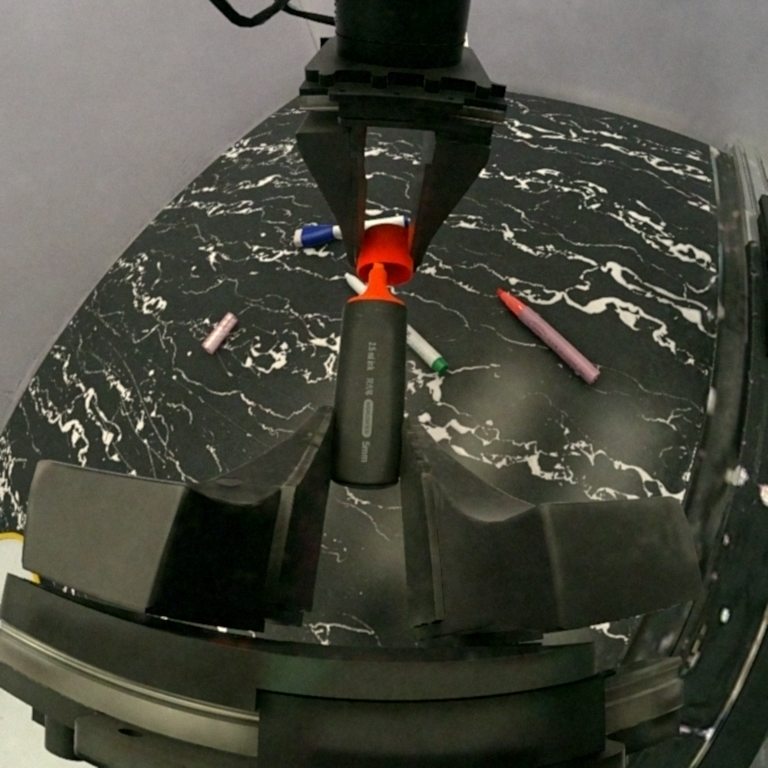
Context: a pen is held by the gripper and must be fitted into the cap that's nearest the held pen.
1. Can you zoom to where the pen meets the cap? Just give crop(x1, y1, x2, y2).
crop(310, 200, 430, 320)
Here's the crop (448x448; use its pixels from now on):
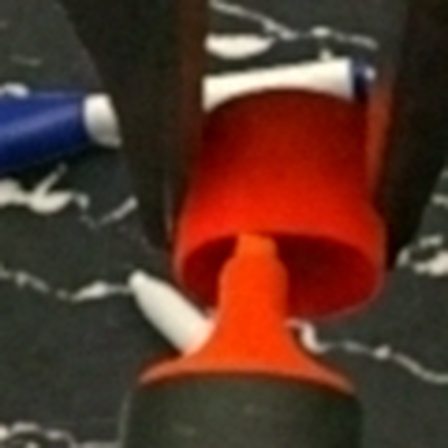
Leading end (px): [257, 234]
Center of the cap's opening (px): [278, 276]
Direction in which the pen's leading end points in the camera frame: [0.05, -0.91, 0.42]
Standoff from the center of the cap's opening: 2.9 mm
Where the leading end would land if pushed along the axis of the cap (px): [258, 218]
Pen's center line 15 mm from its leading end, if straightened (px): [249, 321]

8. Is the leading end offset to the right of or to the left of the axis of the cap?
Left

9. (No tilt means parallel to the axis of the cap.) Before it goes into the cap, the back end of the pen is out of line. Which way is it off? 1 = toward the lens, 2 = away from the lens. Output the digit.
2

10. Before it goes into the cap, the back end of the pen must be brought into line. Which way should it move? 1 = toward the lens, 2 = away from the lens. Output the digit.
1

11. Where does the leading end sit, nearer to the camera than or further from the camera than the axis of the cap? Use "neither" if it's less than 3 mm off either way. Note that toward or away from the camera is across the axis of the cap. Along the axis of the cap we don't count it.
Nearer
